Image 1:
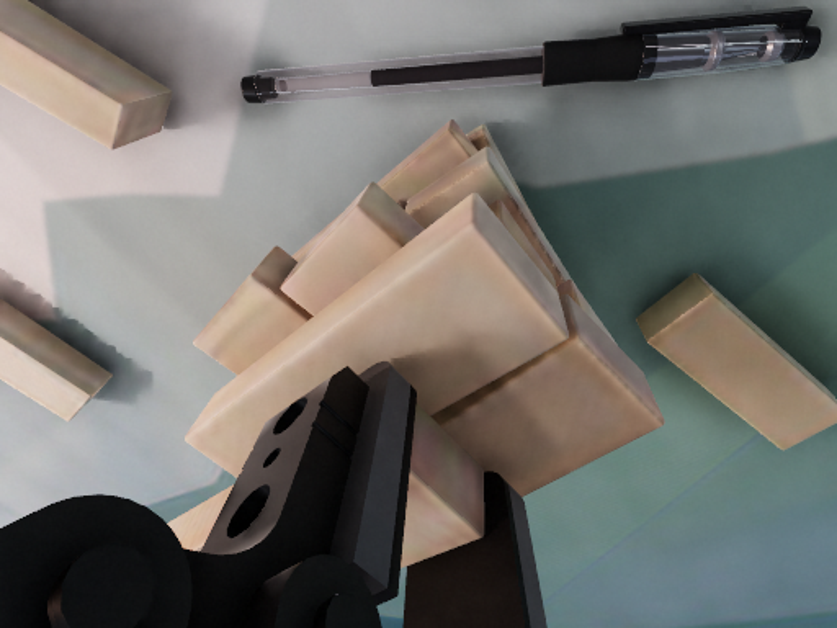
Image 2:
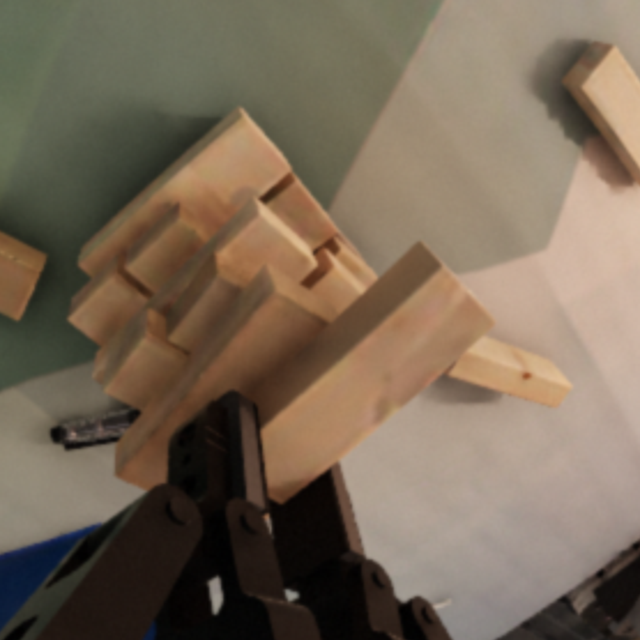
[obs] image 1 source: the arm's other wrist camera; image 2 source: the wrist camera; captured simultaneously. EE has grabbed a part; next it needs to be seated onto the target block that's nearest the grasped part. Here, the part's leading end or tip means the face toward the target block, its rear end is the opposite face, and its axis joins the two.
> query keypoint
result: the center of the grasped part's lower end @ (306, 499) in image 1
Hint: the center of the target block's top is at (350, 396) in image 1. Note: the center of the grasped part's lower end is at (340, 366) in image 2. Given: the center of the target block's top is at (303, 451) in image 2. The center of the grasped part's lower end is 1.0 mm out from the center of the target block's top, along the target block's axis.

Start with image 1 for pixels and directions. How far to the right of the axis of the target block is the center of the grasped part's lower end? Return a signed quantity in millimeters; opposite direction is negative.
-2
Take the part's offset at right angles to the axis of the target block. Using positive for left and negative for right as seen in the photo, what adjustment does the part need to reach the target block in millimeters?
-2 mm
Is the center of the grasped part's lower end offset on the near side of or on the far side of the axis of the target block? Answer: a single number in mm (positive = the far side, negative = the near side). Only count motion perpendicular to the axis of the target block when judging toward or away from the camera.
31
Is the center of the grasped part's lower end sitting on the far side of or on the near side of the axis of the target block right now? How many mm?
31 mm to the far side
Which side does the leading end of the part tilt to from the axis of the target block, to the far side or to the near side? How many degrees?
0°
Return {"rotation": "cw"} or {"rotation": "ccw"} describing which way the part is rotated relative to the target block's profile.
{"rotation": "cw"}
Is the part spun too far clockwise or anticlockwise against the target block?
clockwise
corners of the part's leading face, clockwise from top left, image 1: (161, 525), (401, 384), (485, 468), (241, 578)
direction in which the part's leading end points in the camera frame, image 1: [0.10, -0.52, 0.85]
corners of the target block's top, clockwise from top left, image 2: (186, 506), (370, 341), (428, 385), (249, 535)
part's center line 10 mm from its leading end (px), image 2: (350, 389)
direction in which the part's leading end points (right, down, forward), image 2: [-0.19, -0.37, 0.91]
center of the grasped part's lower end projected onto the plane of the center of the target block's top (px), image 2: (339, 364)
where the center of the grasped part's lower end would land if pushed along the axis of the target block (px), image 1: (307, 495)
